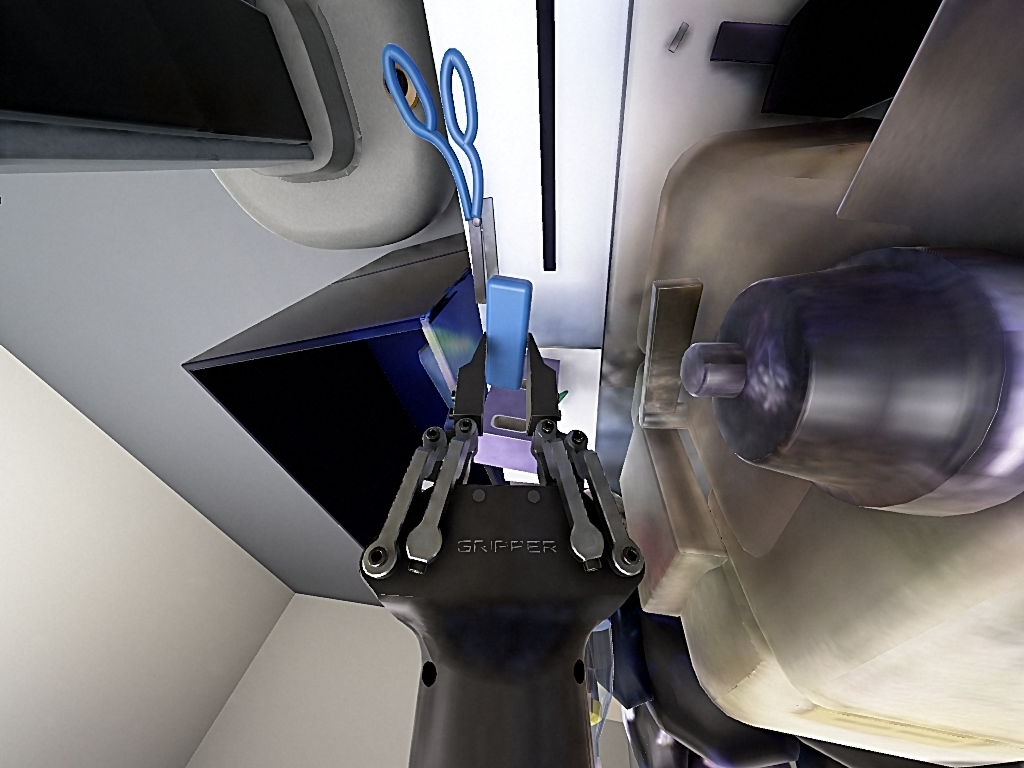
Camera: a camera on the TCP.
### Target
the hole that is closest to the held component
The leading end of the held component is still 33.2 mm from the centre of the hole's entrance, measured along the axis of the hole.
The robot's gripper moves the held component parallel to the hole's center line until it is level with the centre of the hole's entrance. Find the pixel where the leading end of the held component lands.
(501, 422)
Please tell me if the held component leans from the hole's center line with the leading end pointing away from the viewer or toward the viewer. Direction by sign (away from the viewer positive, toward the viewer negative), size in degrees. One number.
2
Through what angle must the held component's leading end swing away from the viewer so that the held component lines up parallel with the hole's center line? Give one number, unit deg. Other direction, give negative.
-2
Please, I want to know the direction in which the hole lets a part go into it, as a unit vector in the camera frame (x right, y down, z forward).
[-0.08, 0.79, 0.60]
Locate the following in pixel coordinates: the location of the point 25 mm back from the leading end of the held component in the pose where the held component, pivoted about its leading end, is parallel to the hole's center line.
(507, 351)
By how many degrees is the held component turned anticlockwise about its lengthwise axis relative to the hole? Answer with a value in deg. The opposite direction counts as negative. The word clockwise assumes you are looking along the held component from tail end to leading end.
-2
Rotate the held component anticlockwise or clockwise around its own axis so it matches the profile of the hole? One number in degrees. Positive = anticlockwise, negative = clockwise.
2
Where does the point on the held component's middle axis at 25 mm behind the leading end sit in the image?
(506, 351)
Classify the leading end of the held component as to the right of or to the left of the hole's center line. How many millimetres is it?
Left, 6.7 mm
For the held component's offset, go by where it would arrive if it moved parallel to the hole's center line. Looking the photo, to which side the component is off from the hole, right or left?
Left
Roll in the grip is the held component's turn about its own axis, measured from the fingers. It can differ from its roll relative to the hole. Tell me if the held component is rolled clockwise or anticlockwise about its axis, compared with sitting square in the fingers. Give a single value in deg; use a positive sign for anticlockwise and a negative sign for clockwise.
-13
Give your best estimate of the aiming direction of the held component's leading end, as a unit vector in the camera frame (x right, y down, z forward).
[-0.06, 0.78, 0.63]
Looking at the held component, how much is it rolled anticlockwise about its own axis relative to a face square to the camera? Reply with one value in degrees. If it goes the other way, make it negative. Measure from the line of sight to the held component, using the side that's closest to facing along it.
-11
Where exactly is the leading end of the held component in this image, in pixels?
(504, 385)
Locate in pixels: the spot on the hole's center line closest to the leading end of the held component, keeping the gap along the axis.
(515, 386)
